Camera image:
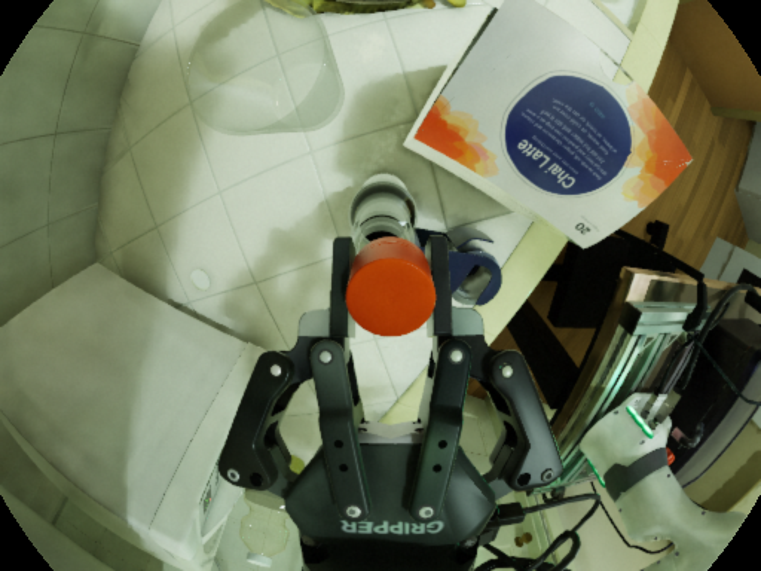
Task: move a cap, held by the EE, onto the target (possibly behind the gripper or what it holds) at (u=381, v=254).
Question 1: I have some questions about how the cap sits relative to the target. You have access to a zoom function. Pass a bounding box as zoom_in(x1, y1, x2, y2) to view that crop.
zoom_in(320, 190, 470, 340)
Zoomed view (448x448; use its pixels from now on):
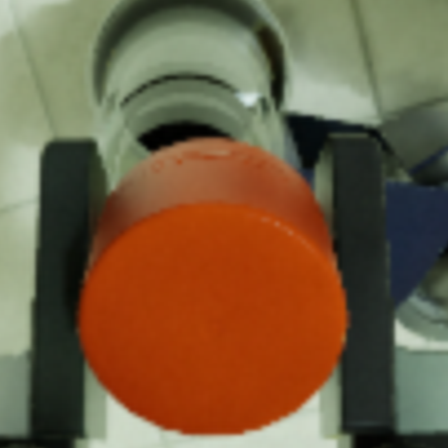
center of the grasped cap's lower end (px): (212, 248)
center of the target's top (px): (185, 192)
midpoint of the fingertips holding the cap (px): (211, 158)
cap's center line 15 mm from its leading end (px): (212, 300)
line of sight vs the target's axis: 20°
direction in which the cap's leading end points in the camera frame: [0.03, -0.46, 0.89]
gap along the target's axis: 7.5 mm
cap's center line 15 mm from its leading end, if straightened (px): (213, 297)
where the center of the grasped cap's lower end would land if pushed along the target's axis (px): (211, 228)

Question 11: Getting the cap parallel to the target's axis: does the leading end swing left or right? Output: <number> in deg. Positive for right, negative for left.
-1

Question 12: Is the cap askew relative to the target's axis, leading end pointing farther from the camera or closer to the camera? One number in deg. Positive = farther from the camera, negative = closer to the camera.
-2

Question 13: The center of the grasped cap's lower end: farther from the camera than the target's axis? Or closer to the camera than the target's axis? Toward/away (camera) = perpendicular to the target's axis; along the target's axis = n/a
farther
